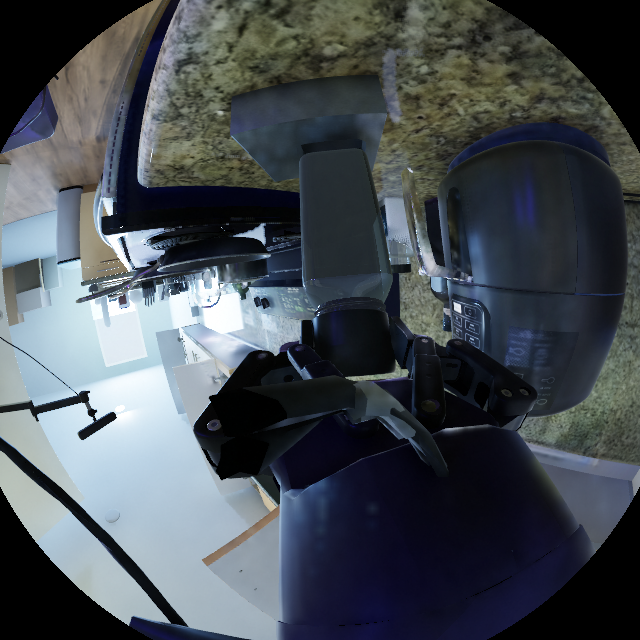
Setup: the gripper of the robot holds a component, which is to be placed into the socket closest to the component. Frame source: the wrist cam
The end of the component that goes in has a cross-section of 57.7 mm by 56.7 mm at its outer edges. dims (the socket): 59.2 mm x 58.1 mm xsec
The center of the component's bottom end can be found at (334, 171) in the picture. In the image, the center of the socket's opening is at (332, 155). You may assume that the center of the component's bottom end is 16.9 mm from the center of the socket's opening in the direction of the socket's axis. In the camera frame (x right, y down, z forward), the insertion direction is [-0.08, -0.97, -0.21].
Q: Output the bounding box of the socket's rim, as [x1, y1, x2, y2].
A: [294, 138, 367, 169]
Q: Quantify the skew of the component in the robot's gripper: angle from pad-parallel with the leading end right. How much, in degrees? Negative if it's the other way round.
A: -1
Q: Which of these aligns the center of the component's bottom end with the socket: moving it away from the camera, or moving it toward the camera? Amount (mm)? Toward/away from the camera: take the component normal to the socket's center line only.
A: Hard to tell from this view: probably between 6.0 mm toward and 4.0 mm away. I'd look again from closer, or from another side.
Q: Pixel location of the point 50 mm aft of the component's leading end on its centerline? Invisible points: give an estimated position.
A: (340, 213)
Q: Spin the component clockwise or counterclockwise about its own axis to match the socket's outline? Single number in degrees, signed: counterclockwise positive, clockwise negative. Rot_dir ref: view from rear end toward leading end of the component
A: 2
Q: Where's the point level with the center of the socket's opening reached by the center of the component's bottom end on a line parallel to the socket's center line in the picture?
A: (332, 155)
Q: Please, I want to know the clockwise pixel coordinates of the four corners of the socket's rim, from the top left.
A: (294, 145), (367, 138), (363, 164), (305, 169)
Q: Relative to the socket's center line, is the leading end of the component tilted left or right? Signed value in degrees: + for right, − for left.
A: -1
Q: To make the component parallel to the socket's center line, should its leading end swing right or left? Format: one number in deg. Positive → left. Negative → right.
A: -1
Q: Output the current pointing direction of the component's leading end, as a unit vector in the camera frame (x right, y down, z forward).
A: [-0.06, -0.98, 0.21]
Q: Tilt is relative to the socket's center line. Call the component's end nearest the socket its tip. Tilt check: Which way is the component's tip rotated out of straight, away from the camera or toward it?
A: The tip is rotated 24° away from the camera.
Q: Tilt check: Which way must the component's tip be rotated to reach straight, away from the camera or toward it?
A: The tip must be rotated 24° toward the camera.
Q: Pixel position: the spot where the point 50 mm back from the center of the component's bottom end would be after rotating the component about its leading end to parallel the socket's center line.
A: (339, 223)
